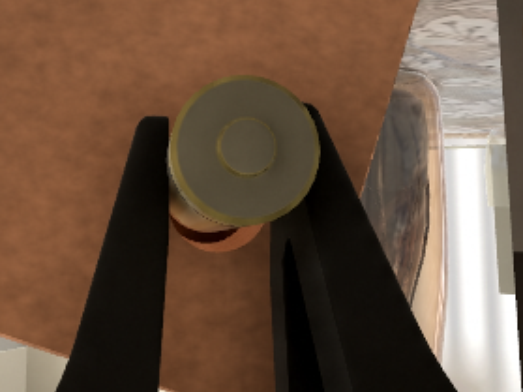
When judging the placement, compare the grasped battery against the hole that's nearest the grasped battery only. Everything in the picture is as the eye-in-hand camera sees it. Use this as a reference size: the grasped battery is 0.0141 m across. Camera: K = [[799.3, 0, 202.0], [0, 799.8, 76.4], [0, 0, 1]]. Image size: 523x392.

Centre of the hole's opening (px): [218, 200]
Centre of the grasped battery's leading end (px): [206, 185]
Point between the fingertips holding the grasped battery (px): [222, 131]
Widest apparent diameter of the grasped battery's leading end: 94 px
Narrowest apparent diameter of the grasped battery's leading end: 92 px
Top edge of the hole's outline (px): [218, 148]
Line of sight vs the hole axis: 6°
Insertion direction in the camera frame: [-0.08, 0.14, 0.99]
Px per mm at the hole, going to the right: 6.3
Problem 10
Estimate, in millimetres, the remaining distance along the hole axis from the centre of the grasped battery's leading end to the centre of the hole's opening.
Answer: Unclear when looking along the axis: roughly 0 to 8 mm. A side view would settle it.
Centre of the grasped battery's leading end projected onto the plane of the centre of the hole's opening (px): [204, 185]
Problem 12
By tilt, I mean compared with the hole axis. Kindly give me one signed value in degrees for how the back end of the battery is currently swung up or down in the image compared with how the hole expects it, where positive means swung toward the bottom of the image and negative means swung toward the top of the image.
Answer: -4°
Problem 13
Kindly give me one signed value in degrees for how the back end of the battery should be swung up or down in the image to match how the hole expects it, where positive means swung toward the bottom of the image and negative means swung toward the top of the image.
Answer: +4°
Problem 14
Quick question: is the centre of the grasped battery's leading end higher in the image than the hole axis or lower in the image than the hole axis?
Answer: Higher
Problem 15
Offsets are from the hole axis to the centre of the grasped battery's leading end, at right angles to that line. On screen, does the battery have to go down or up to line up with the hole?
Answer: Down
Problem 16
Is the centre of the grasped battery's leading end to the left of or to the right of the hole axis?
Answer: Left
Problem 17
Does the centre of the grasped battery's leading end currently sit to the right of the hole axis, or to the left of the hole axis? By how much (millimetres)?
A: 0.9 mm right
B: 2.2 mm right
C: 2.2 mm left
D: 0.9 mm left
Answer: C
